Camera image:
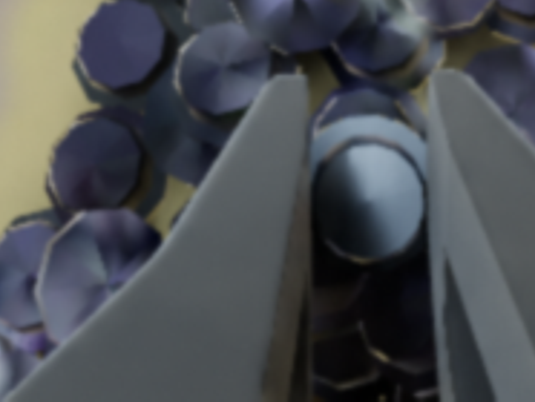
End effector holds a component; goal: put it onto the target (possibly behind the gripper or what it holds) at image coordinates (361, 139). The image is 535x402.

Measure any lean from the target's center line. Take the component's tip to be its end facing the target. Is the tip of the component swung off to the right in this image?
No.

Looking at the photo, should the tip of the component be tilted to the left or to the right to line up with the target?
To the right.

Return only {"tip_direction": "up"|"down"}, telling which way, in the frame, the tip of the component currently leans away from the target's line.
{"tip_direction": "up"}

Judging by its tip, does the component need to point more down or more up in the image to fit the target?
down

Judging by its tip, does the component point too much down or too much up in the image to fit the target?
up

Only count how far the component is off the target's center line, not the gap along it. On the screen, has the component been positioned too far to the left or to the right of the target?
It has been positioned too far to the right.

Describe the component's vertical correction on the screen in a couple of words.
Move it up

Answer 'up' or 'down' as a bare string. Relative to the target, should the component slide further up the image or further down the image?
up
